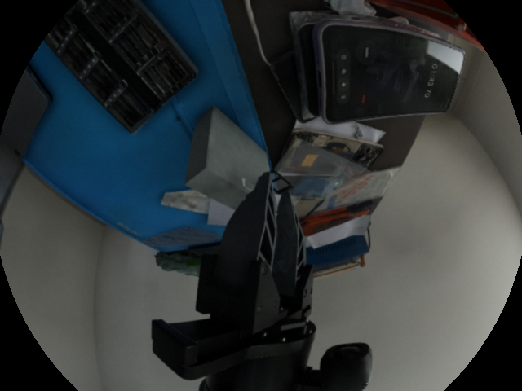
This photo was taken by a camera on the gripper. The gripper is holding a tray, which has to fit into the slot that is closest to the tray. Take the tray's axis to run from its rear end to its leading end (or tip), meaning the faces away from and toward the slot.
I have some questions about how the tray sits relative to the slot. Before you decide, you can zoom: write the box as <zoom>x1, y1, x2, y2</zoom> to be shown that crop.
<zoom>200, 140, 300, 240</zoom>
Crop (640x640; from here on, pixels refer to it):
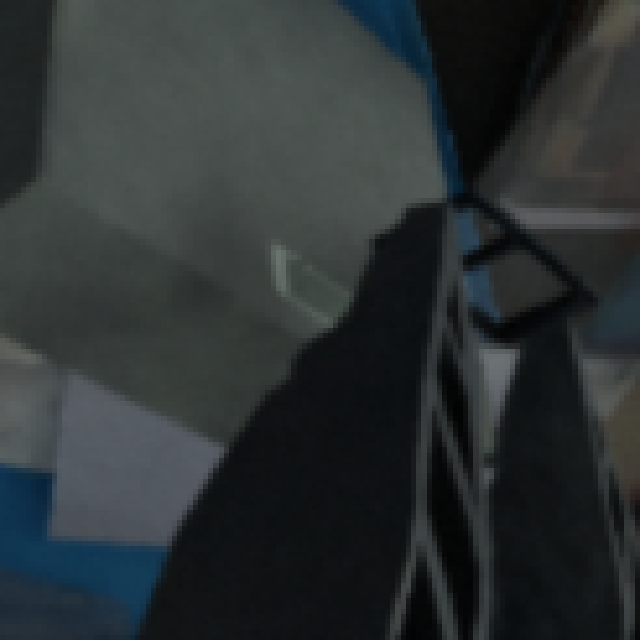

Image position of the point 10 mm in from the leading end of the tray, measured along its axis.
[512, 264]

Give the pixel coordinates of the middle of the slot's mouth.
[376, 333]

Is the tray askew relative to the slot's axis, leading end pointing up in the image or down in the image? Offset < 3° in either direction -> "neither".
neither

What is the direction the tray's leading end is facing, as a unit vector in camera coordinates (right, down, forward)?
[-0.81, 0.38, 0.44]

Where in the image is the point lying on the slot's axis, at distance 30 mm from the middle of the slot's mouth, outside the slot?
[581, 228]

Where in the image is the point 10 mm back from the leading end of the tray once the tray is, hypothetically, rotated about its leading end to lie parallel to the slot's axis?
[511, 262]

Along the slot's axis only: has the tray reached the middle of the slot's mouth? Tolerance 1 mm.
No

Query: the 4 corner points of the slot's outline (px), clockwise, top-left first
[284, 252], [449, 365], [456, 404], [288, 295]

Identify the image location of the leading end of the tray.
[439, 299]

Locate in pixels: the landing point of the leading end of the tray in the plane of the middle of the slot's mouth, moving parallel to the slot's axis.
[352, 344]

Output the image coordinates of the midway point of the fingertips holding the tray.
[496, 268]

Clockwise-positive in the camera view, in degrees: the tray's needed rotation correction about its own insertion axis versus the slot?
4°

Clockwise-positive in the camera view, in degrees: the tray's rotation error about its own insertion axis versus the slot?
-4°

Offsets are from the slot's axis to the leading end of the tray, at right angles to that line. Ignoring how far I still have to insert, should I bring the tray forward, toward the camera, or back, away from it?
I should bring it back.
